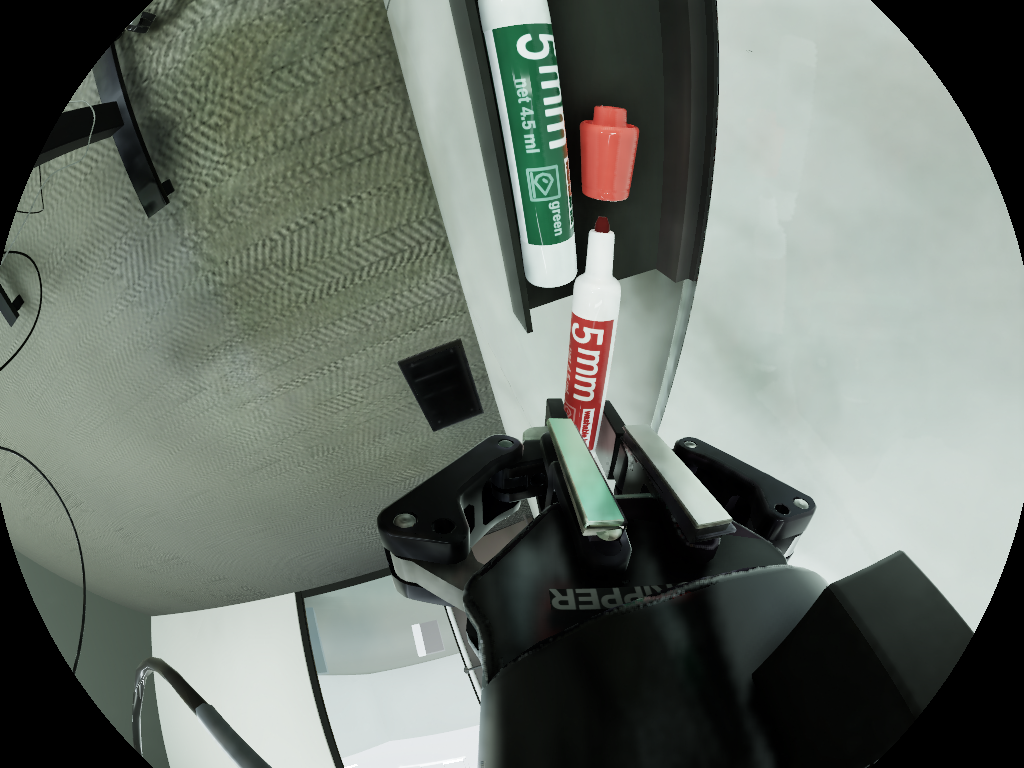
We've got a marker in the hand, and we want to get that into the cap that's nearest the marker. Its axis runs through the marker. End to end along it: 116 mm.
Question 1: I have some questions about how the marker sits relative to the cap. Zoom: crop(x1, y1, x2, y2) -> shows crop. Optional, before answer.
crop(550, 160, 680, 290)
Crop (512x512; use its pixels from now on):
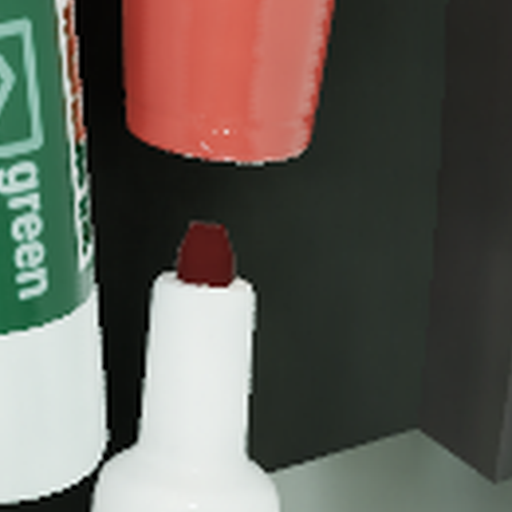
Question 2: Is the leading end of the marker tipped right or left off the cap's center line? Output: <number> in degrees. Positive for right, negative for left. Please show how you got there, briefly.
Leading end at (208, 224)
20 mm back along its center line: (192, 442)
If it were straight, that would be at (188, 423)
The difference has a component of 5.4 px right
At about 11.01 px/mm, that's 5.4 / 11.01 = 0.5 mm
Its tail end leans asin(0.5 / 20) = 1° that way, so its leading end points left
Answer: -1
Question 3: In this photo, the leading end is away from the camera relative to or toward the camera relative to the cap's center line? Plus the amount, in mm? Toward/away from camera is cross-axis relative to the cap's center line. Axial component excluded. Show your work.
Leading end at (208, 224), cap at (217, 134)
Gap along the axis ≈ 7.4 mm
Pushed straight in, it lands at (214, 143)
Its miss has a component of 10.2 px toward the camera
Scale that way ≈ 3.49 px/mm
Offset = 10.2 / 3.49 = 2.9 mm
Answer: 2.9 mm toward
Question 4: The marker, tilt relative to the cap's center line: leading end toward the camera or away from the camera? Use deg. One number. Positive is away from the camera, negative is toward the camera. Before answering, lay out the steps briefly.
Leading end at (208, 224)
20 mm back along its center line: (192, 442)
If it were straight, that would be at (188, 423)
The difference has a component of 23.1 px toward the camera
At about 5.34 px/mm, that's 23.1 / 5.34 = 4.3 mm
Its tail end leans asin(4.3 / 20) = 12° that way, so its leading end points away from the camera
Answer: +12
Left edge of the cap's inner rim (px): (137, 125)
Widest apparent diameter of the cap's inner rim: 161 px
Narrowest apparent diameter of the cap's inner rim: 46 px
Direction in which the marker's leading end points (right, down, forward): [-0.02, -0.81, -0.58]
